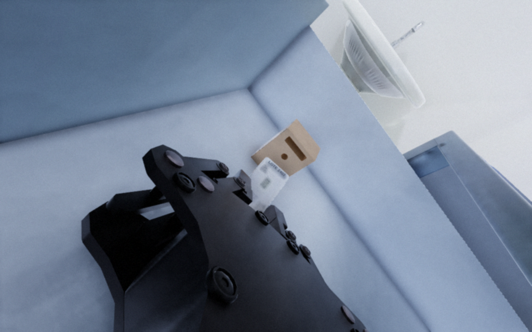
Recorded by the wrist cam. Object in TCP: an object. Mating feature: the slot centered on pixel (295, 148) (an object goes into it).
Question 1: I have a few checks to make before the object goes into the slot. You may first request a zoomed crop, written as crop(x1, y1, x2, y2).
crop(240, 100, 340, 200)
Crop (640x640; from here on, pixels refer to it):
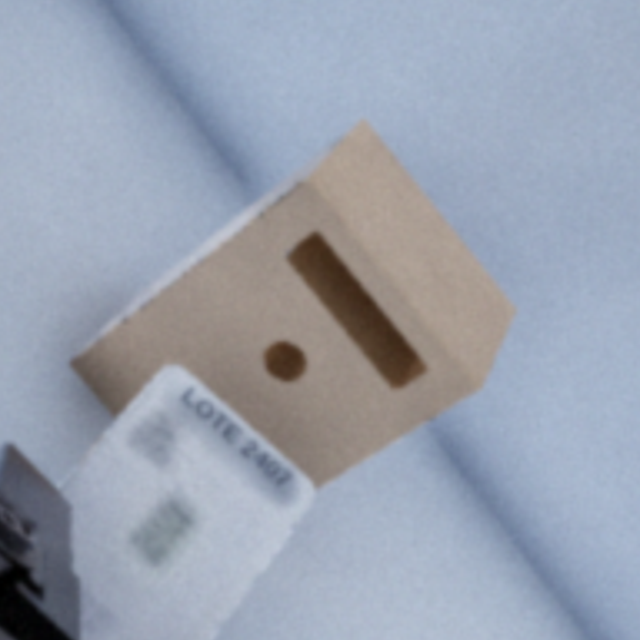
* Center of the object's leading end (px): x=239, y=431
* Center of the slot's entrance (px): x=356, y=312
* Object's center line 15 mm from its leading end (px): x=157, y=531
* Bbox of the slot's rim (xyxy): [282, 229, 430, 392]
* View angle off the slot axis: 26.6°
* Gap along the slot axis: 28 mm
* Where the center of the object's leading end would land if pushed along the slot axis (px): x=316, y=325
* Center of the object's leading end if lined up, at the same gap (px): x=284, y=417
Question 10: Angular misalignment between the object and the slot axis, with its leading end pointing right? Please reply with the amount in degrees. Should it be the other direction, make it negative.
13.3
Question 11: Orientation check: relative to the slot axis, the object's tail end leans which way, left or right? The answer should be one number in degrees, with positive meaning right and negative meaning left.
-13.3
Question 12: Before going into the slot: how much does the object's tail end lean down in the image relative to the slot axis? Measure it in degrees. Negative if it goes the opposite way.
17.9
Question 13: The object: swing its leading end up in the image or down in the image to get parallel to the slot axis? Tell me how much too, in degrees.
17.9° down
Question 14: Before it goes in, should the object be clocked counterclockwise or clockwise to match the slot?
clockwise
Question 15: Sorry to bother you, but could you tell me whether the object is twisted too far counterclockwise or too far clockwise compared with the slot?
Counterclockwise
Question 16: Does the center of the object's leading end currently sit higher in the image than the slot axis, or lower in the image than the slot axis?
Lower
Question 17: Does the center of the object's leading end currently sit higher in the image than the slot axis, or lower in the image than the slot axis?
Lower
